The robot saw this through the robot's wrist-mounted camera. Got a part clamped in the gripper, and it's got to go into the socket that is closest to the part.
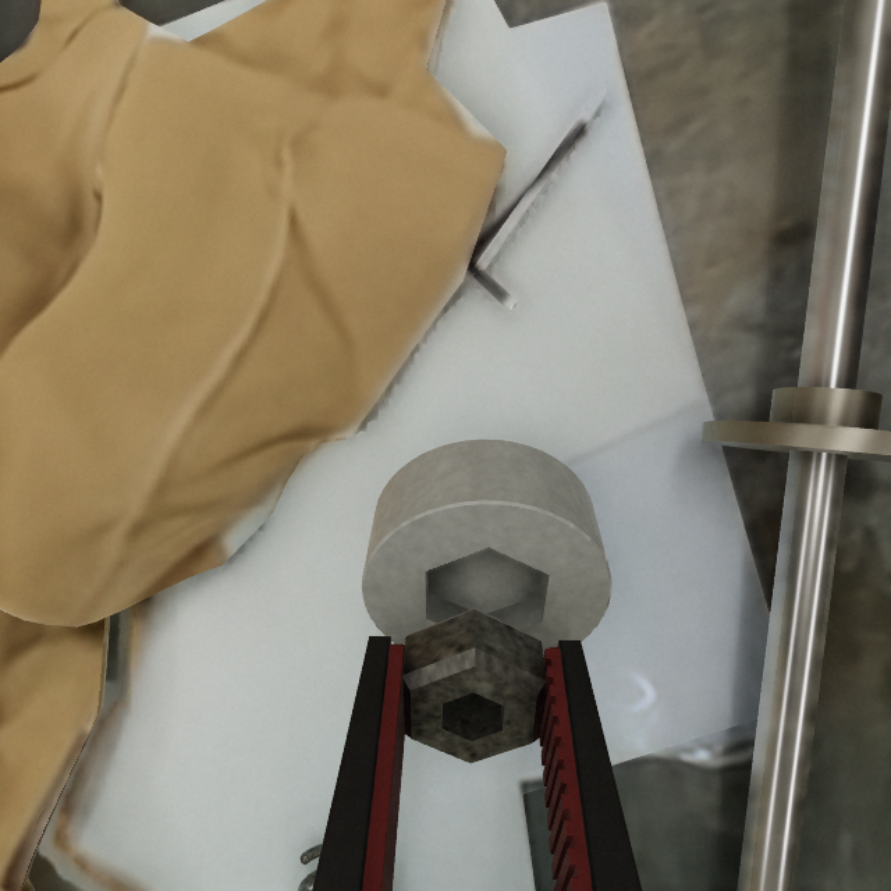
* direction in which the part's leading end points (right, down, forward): [0.03, -0.46, 0.89]
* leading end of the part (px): (472, 660)
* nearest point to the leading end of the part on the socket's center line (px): (487, 661)

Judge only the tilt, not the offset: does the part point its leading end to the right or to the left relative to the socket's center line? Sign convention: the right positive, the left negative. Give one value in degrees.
0

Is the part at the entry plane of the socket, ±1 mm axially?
no
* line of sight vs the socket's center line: 49°
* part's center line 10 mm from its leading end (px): (472, 696)
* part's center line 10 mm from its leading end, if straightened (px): (472, 699)
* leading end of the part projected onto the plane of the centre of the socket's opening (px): (471, 597)
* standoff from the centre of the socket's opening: 19 mm
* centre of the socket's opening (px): (485, 597)

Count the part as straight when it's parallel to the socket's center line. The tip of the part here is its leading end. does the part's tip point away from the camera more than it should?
yes

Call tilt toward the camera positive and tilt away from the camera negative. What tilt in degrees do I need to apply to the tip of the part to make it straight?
+7°

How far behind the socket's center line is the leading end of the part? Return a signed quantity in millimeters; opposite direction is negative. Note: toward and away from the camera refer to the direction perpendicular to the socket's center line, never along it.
0

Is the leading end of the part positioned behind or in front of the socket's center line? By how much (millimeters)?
0 mm
